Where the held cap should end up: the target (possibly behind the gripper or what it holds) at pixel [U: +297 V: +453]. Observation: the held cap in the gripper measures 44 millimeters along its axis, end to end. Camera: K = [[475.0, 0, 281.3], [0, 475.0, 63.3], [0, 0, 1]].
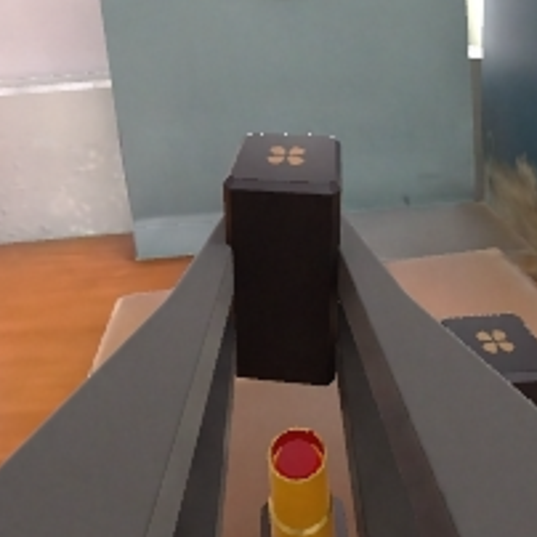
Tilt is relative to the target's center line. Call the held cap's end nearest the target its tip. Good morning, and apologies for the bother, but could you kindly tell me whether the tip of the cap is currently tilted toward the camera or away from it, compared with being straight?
Away

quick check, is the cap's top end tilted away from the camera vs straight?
no

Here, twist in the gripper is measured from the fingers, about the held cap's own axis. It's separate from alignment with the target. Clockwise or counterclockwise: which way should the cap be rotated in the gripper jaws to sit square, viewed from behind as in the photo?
Counterclockwise

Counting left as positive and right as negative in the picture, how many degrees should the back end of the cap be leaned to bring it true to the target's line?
3°

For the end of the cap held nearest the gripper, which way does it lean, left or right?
right

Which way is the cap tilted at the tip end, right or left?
Left
